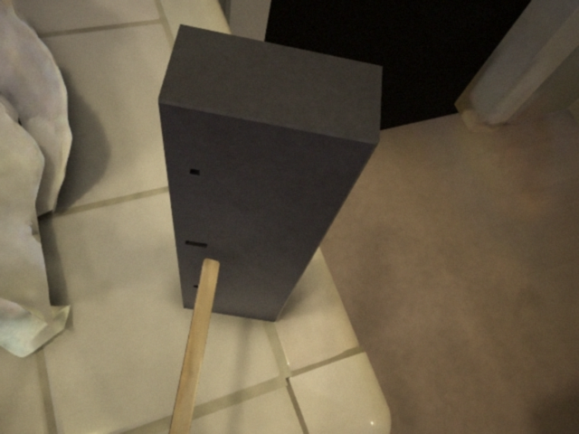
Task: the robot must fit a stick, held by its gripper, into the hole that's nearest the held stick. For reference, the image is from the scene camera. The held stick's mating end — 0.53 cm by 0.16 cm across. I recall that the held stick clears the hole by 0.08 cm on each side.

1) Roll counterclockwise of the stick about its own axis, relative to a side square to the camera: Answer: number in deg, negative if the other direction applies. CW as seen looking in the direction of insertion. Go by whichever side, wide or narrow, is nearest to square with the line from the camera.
-12

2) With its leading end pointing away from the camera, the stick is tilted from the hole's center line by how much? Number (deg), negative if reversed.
4

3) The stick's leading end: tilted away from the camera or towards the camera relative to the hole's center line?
Away

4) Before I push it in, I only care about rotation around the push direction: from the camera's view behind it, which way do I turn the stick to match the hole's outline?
Counterclockwise

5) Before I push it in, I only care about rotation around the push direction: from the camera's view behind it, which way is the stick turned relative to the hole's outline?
Clockwise

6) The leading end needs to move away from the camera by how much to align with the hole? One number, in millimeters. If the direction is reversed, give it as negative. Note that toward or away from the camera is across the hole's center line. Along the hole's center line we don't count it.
-1.2

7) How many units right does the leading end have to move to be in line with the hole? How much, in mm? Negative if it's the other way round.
-5.7

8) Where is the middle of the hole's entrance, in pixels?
[196, 244]

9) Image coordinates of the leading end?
[212, 260]

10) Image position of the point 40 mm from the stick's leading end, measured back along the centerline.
[184, 395]

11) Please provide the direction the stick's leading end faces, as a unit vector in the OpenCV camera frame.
[0.10, -0.86, 0.51]

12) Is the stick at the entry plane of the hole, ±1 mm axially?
No

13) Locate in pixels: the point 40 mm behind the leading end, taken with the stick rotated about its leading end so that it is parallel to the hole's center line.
[185, 396]

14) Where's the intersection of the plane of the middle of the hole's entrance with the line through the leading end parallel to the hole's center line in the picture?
[214, 249]
